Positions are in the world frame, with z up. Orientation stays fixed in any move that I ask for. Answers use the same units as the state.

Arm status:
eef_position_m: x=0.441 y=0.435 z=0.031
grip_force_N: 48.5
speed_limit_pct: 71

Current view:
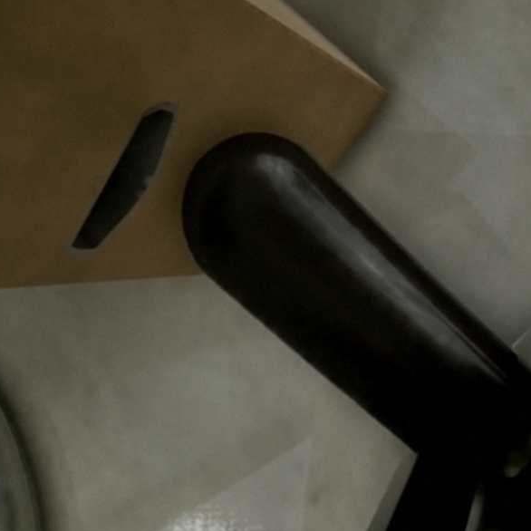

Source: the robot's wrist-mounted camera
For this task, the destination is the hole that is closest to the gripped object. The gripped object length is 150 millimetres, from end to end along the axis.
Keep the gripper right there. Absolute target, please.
x=0.441 y=0.435 z=0.031

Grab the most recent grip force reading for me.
48.5 N
